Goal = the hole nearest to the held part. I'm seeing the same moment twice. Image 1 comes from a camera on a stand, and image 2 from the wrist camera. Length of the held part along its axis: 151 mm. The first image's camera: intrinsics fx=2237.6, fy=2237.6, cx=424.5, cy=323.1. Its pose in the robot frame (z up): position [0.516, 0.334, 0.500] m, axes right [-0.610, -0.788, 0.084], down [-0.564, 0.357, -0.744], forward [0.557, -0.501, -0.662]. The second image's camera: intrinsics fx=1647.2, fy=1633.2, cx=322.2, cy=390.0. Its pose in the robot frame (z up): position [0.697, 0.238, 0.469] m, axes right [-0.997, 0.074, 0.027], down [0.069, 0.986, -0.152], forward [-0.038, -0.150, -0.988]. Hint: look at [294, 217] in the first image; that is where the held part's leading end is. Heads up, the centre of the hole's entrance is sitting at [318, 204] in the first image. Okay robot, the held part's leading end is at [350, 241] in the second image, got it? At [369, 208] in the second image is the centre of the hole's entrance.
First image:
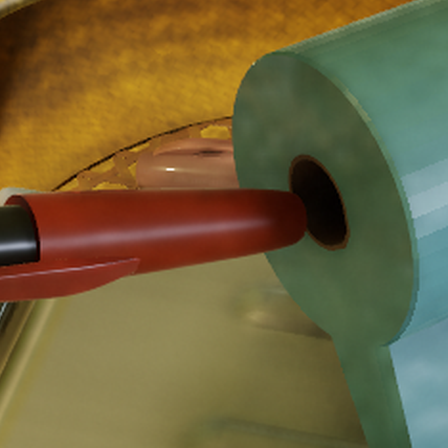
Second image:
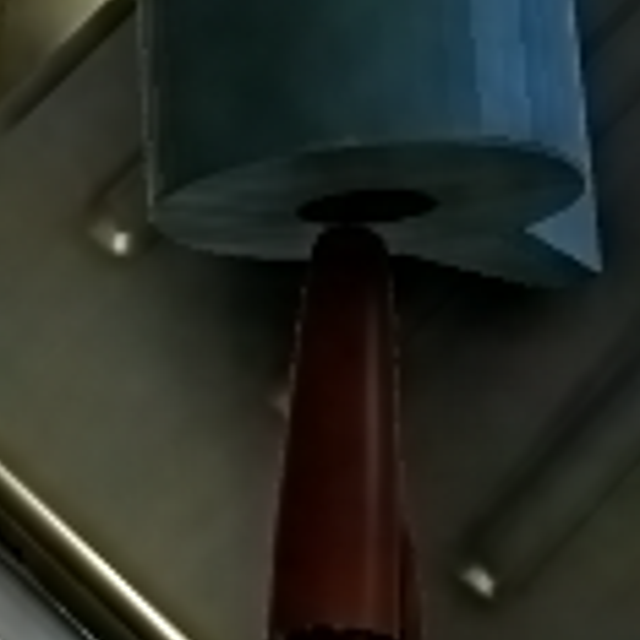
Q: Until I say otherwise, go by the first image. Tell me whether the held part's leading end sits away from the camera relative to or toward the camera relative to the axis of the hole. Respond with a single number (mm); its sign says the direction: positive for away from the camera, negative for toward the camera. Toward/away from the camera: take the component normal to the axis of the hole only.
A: 3.0

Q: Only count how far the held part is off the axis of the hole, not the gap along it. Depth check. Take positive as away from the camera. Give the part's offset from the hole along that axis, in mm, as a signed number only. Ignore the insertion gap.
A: +3.0

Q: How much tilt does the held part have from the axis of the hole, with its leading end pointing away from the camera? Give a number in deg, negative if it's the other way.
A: 5

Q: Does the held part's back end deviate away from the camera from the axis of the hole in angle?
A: no

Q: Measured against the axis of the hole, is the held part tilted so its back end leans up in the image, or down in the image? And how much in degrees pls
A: up, 15°

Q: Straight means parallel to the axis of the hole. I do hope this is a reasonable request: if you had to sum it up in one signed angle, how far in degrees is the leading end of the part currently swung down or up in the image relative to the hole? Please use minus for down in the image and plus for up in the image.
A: -15°
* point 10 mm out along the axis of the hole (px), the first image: [251, 231]
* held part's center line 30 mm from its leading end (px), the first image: [74, 237]
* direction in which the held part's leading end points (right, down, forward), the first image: [0.82, -0.10, 0.57]
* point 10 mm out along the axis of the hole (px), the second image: [378, 317]
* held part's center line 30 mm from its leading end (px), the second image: [335, 560]
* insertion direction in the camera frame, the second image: [-0.07, -0.99, 0.15]
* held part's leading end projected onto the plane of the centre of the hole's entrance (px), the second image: [348, 216]
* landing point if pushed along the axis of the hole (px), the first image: [309, 211]

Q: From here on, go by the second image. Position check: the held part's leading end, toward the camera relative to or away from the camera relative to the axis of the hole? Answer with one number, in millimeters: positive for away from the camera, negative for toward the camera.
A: 2.3

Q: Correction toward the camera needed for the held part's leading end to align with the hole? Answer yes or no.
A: yes

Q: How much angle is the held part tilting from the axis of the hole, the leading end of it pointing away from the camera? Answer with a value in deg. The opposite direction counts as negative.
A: 14

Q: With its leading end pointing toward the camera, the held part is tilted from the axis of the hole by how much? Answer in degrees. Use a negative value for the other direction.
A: -14
